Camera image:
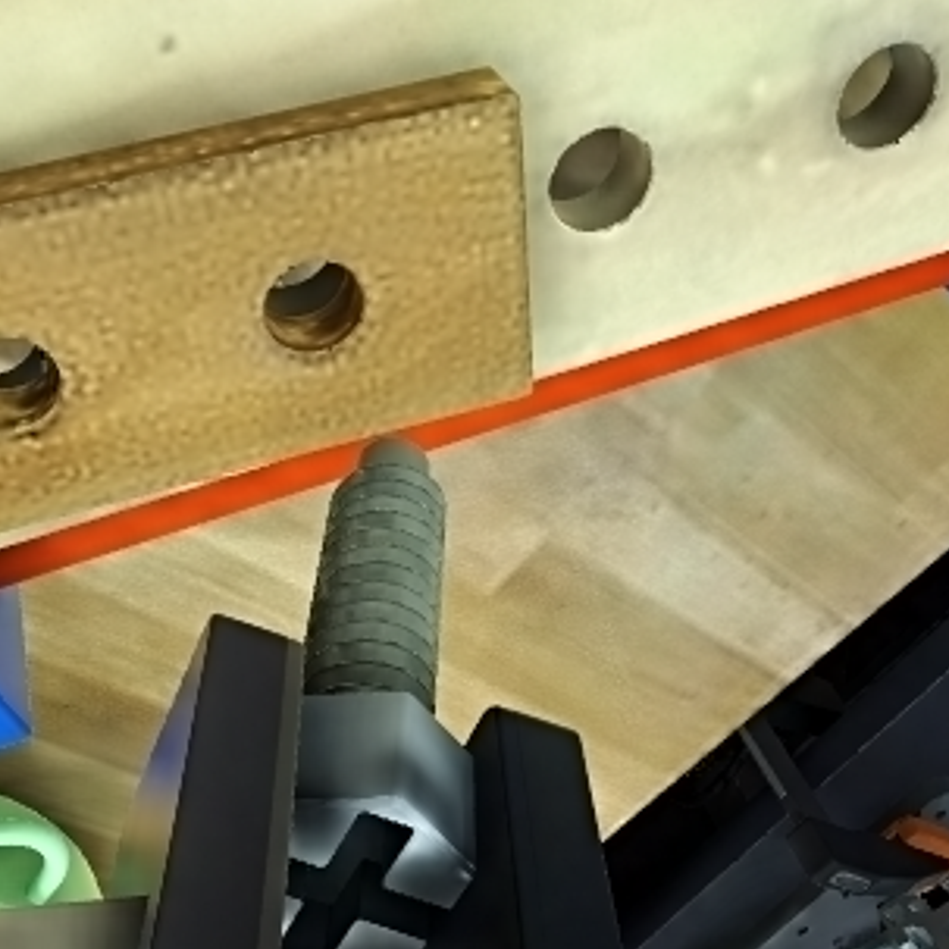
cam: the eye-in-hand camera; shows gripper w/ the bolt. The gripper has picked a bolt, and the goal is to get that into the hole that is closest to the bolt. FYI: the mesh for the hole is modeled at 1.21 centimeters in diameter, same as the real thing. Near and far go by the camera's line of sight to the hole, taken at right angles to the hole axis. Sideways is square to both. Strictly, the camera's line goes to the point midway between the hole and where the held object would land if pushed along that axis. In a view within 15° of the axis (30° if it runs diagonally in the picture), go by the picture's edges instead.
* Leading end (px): (393, 465)
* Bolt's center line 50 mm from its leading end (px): (343, 878)
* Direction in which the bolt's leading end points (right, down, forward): [0.07, -0.57, 0.82]
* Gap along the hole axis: 33.0 mm
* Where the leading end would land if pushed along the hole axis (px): (317, 305)
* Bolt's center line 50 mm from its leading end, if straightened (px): (590, 881)
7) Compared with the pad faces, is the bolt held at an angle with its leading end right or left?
Right
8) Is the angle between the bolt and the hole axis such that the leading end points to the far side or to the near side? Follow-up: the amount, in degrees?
Far side, 10°
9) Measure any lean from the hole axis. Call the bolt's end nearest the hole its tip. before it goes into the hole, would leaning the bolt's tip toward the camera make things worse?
no
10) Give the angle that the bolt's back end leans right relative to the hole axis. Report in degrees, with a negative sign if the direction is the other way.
-17
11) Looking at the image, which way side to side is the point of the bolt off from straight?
Right
